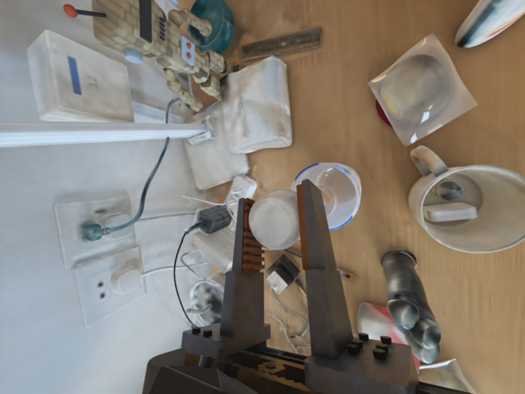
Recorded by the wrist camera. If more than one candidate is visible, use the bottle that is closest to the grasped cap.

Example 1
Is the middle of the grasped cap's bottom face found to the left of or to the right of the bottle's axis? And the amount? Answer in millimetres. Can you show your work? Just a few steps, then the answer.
Leading end at [284, 215], bottle at [314, 204]
Gap along the axis ≈ 36.6 mm
Pushed straight on, it lands at [301, 204]
Its miss has a component of 12.5 px left
Scale that way ≈ 1.4 px/mm
Offset = 12.5 / 1.4 = 8.9 mm
Answer: 8.9 mm left
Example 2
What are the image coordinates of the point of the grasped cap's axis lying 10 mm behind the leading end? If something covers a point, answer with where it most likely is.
[277, 220]
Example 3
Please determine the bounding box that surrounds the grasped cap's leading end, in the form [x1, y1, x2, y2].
[261, 188, 311, 240]
